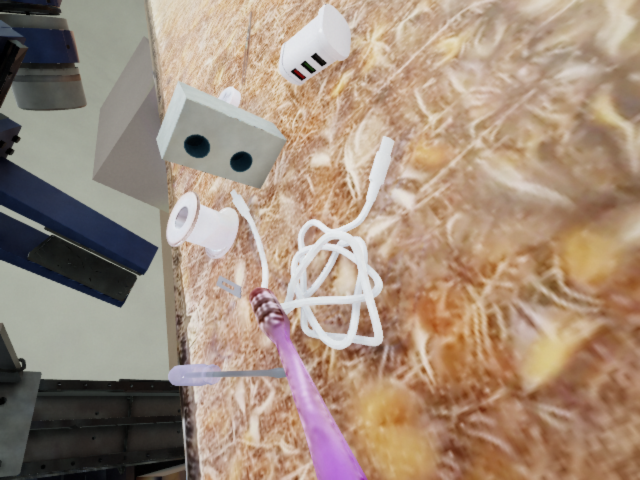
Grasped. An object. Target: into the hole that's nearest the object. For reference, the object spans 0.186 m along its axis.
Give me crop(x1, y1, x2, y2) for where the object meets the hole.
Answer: crop(70, 70, 450, 450)
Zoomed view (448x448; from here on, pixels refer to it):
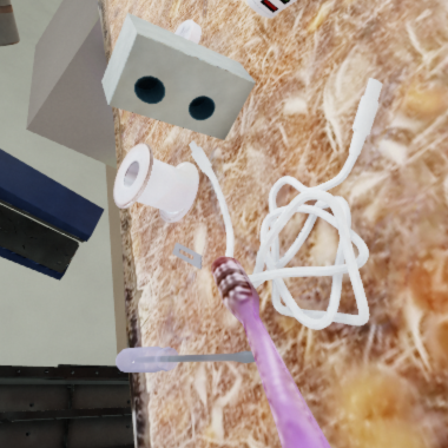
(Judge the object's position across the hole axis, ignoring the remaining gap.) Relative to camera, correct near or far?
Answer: Near
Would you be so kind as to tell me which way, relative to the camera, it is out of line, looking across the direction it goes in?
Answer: Away from the camera
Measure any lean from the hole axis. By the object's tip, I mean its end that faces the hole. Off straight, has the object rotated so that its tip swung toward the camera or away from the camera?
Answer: Away from the camera
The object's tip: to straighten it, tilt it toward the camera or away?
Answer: Toward, by 14.0°.
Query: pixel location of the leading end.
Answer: (224, 262)
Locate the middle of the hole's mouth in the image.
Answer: (150, 90)
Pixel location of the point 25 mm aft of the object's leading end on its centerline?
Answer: (240, 298)
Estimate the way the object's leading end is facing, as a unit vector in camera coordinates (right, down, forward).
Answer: [-0.38, -0.43, 0.82]
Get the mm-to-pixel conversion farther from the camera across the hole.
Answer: 1.4
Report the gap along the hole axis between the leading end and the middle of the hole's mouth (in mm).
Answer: 155.3
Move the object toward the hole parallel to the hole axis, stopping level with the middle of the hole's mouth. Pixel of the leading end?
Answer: (151, 95)
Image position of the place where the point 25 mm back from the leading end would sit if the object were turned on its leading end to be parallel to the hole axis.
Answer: (244, 308)
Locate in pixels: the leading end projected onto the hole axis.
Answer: (222, 256)
